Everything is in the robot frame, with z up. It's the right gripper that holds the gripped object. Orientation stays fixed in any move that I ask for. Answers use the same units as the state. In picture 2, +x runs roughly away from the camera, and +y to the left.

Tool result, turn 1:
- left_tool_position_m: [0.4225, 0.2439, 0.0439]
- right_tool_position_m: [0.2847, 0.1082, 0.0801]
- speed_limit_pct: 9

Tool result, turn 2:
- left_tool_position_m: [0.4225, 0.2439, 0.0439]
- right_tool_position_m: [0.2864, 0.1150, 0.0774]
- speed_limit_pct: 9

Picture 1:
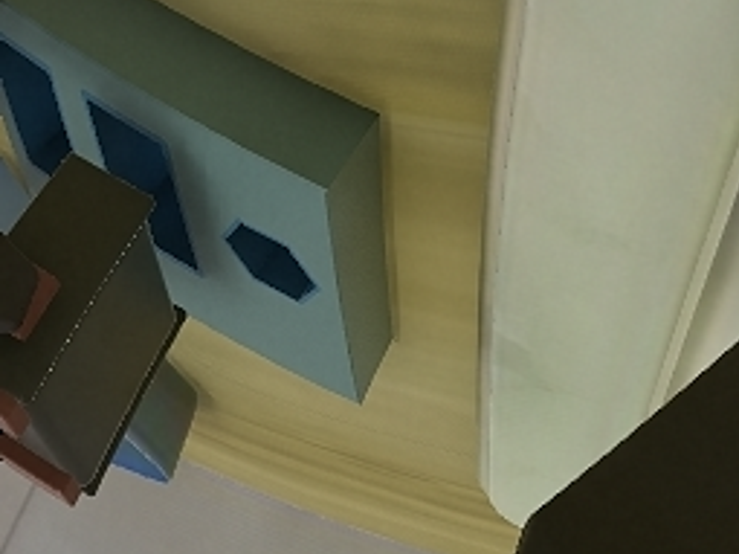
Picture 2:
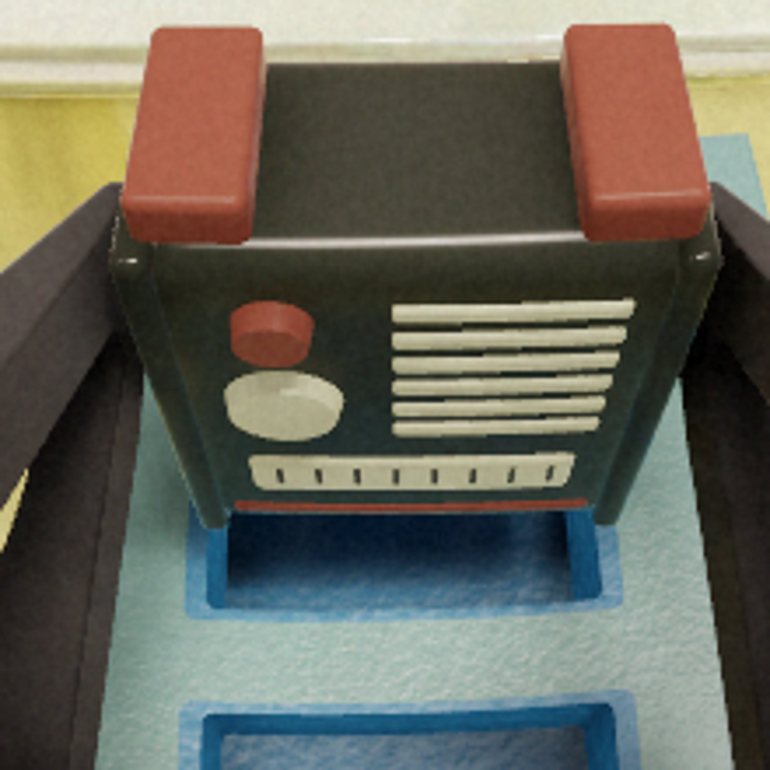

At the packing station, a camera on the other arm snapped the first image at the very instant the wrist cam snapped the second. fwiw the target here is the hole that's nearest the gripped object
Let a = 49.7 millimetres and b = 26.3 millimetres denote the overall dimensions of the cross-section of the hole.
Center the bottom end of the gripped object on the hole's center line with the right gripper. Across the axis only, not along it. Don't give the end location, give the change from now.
[-0.0054, 0.0004, 0.0000]
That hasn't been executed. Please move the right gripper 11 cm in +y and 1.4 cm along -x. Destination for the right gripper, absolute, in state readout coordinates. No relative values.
[0.2724, 0.2250, 0.0774]
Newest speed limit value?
9%
